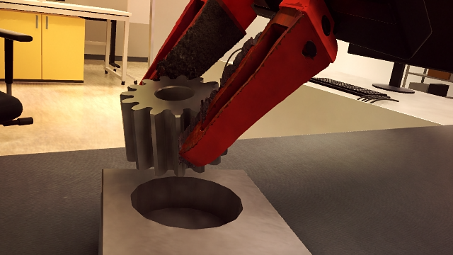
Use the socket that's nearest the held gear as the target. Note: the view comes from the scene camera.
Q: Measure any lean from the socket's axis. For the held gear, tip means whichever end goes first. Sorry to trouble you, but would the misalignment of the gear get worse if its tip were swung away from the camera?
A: Yes
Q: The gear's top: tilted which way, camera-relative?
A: Toward the camera.
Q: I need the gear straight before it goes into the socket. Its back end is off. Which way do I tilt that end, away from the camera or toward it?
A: Away from the camera.
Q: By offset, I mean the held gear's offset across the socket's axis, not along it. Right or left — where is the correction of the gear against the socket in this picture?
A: Right
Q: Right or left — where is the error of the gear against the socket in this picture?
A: Left
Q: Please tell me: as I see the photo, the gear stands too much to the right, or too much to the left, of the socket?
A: Too much to the left
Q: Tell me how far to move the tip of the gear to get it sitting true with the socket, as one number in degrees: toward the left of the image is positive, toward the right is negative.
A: 7°
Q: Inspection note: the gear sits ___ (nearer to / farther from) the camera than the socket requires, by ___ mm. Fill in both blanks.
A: Farther from, 18 mm
